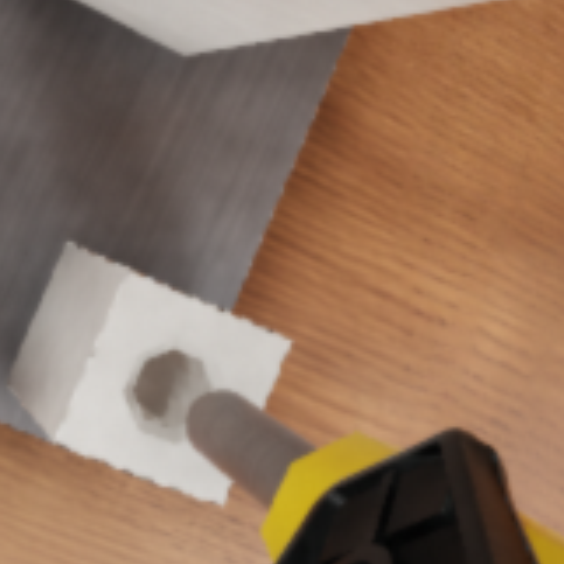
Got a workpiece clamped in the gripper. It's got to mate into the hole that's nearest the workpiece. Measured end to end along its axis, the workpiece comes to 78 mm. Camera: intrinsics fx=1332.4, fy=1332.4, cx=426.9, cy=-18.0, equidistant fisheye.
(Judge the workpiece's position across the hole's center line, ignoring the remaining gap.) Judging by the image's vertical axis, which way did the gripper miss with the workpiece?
Up

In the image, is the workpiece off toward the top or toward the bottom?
Top

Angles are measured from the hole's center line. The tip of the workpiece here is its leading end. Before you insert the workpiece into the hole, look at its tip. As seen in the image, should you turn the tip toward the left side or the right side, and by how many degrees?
The right side, 4 degrees

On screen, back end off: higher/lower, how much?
Lower, 5°

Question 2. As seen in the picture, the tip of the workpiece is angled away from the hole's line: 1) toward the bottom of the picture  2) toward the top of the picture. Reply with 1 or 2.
2

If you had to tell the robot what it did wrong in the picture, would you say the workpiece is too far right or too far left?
I'd say it's too far left.

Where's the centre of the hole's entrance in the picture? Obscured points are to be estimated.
(176, 391)

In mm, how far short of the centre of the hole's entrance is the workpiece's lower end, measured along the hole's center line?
17.7 mm

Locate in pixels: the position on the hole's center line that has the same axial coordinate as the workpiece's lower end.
(218, 420)

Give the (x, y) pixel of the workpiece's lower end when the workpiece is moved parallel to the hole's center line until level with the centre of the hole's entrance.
(163, 383)

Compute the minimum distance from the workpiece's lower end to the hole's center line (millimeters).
2.0 mm
